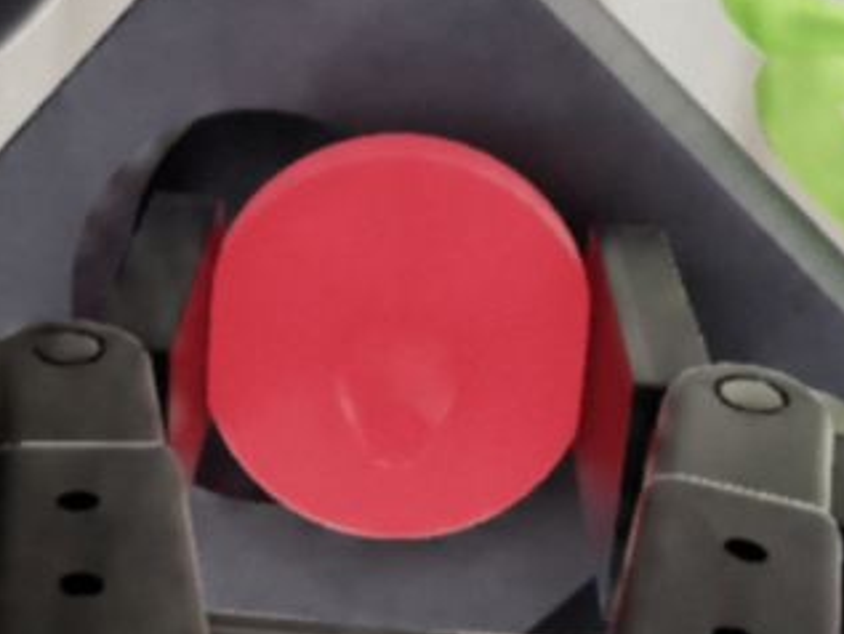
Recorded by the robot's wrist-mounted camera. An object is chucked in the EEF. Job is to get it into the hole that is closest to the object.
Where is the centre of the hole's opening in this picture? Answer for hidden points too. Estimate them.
(263, 311)

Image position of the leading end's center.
(397, 323)

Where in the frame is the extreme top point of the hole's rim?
(261, 108)

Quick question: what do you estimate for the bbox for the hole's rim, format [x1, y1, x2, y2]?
[72, 108, 465, 504]

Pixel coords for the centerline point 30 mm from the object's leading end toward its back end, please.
(396, 422)

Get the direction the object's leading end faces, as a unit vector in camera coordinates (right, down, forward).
[0.05, -0.28, 0.96]

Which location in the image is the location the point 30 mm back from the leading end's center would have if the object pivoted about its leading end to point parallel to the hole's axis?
(336, 408)

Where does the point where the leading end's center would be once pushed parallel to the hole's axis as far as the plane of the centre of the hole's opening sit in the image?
(404, 313)

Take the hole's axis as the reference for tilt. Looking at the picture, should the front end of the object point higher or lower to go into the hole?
lower

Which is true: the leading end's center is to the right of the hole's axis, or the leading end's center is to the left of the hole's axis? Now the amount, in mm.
right, 15 mm

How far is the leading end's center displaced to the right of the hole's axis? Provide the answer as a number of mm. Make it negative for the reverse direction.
15

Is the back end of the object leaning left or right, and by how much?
Right, 10.0°

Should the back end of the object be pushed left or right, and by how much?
Left, 10.0°
